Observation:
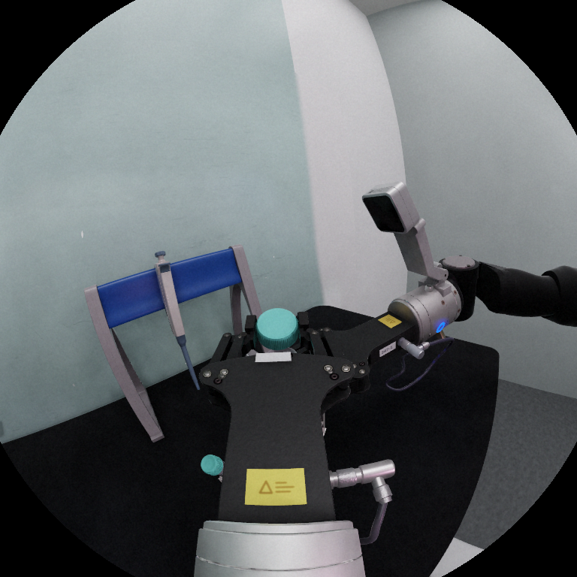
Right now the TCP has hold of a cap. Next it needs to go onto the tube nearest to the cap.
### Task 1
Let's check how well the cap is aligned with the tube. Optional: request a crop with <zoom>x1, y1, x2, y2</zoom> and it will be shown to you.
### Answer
<zoom>230, 290, 330, 390</zoom>
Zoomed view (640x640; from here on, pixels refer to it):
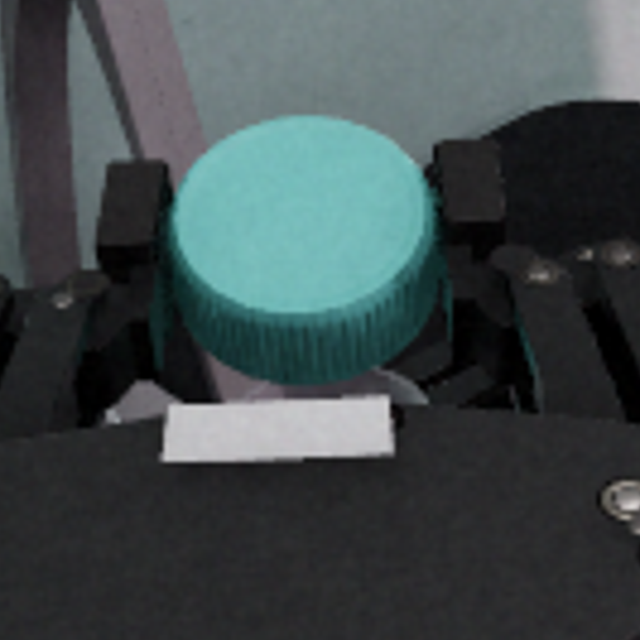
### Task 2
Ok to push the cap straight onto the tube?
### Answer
No. Swing the cap's rear end 24 deg away from the viewer, pivoting on its lower end. Move the cap 5.3 mm toward the viewer. Then guide it straight on.
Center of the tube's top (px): (325, 422)
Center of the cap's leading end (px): (307, 275)
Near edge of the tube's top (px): (335, 486)
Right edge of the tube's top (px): (430, 406)
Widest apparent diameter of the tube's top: 211 px
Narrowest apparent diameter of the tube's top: 122 px
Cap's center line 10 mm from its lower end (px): (301, 228)
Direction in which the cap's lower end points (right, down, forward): [0.03, 0.73, 0.68]
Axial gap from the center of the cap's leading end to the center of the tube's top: 19.9 mm
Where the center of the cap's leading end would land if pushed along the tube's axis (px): (325, 399)
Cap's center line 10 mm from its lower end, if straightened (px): (297, 207)
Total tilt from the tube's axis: 24 deg
